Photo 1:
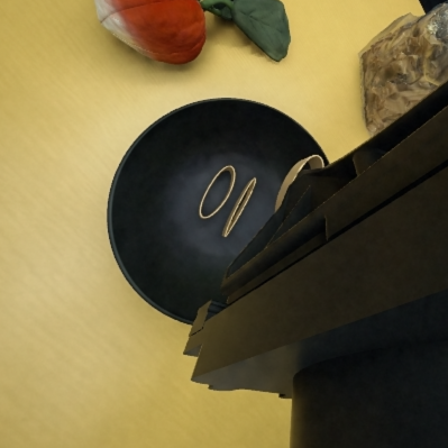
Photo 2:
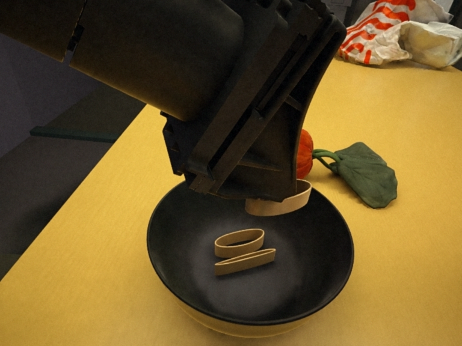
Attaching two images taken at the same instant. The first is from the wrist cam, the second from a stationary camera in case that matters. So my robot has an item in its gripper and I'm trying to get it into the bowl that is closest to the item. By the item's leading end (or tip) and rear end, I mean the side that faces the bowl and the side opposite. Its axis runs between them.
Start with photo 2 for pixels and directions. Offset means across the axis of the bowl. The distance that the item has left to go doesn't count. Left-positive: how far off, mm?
-18.8 mm

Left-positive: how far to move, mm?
18.8 mm

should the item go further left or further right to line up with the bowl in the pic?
further left

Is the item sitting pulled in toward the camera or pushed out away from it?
Pulled in toward the camera, 5.1 mm.
